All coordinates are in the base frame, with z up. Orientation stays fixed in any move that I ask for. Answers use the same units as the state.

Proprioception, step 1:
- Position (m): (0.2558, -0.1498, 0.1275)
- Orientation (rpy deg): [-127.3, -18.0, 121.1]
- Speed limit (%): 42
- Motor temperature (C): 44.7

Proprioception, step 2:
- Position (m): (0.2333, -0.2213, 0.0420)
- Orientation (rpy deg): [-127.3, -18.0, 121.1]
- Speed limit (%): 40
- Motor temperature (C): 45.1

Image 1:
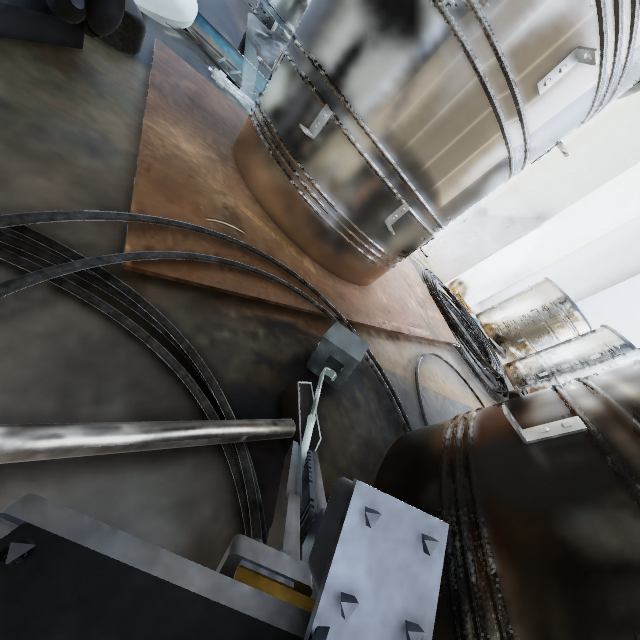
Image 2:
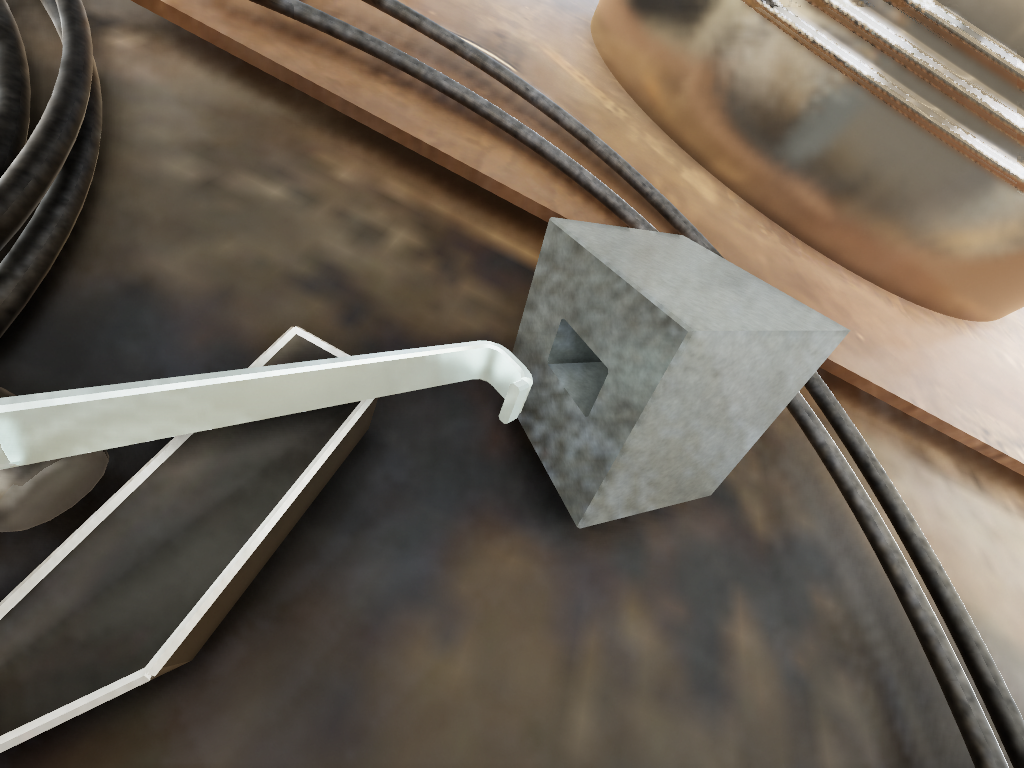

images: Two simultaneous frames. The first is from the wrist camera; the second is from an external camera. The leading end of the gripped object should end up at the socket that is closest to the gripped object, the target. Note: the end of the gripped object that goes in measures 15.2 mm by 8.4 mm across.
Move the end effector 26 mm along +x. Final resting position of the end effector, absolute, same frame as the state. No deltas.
(0.2593, -0.2213, 0.0420)

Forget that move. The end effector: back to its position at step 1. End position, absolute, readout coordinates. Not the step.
(0.2558, -0.1498, 0.1275)
